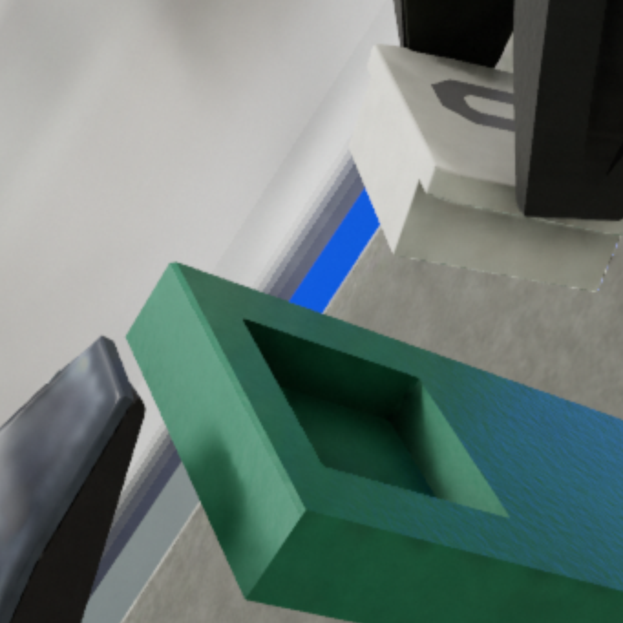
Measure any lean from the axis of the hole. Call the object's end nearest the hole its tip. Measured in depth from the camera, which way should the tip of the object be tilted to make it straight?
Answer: Toward the camera
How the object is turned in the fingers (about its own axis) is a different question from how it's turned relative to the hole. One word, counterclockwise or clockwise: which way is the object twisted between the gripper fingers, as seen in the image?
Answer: clockwise
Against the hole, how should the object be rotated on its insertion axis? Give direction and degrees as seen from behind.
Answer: Anticlockwise 10°
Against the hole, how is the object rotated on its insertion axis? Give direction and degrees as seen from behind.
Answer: Clockwise 10°
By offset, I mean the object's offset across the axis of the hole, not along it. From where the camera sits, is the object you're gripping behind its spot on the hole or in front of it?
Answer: In front
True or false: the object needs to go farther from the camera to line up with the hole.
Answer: True
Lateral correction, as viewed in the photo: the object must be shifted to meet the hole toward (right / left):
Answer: Right
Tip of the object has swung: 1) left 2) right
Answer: 2
